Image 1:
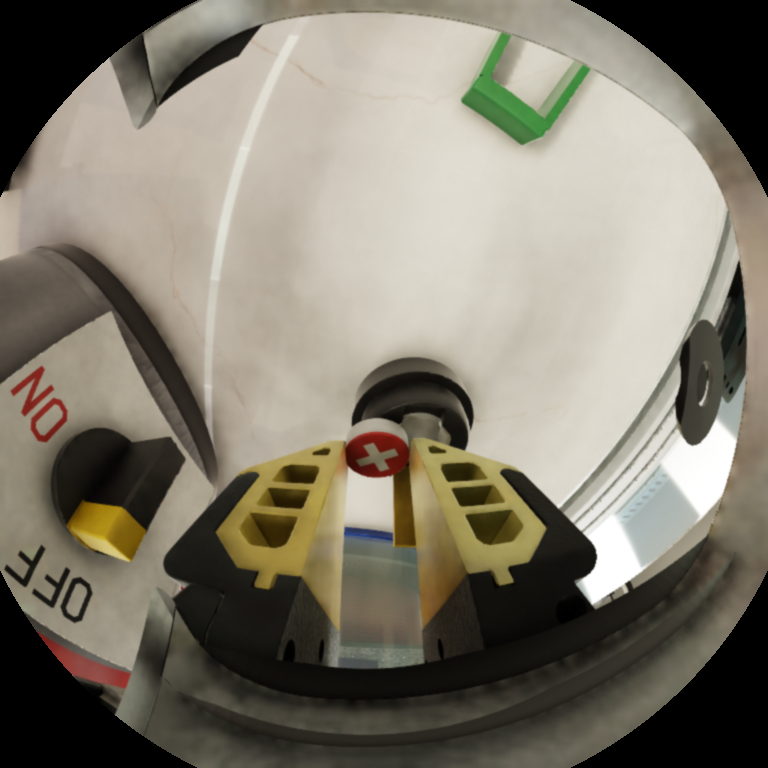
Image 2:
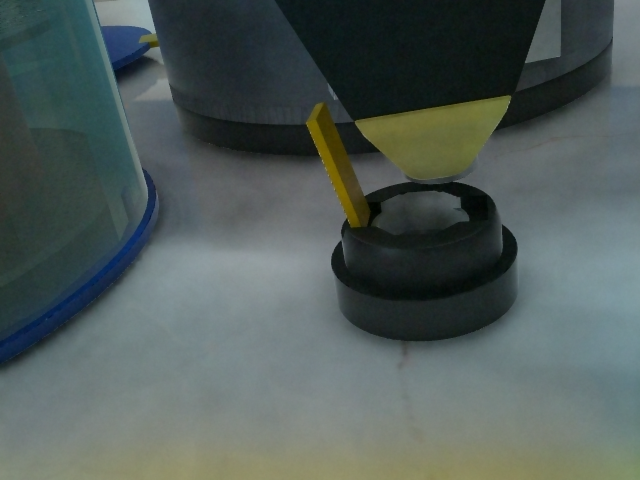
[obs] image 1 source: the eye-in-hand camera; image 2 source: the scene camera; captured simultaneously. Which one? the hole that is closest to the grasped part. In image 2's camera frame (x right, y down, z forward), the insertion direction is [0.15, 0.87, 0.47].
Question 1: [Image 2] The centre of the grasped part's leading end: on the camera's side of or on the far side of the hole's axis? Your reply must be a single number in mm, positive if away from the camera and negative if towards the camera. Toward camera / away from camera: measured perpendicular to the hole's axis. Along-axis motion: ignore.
+15.8
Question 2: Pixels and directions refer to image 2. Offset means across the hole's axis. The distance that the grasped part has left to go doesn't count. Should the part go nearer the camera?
Yes
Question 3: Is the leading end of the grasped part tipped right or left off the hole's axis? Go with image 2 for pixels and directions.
Right
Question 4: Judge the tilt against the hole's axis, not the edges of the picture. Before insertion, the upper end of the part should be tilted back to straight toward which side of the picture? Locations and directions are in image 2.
Right
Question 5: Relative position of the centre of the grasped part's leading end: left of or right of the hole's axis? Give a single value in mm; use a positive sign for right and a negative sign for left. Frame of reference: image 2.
+5.0
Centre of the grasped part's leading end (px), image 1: (376, 441)
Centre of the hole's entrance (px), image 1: (417, 442)
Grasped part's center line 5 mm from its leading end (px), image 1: (376, 451)
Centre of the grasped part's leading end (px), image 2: (439, 167)
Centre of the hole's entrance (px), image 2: (425, 210)
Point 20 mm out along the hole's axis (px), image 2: (418, 142)
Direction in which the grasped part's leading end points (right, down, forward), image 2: [0.18, 0.86, 0.47]
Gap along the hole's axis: 5.4 mm
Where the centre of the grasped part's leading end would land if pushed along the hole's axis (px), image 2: (441, 184)
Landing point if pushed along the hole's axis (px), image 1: (376, 431)
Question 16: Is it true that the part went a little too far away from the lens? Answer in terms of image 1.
No
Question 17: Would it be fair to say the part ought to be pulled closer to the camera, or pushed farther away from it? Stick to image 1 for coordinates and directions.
pushed
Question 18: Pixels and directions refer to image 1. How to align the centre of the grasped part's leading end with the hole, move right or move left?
Right
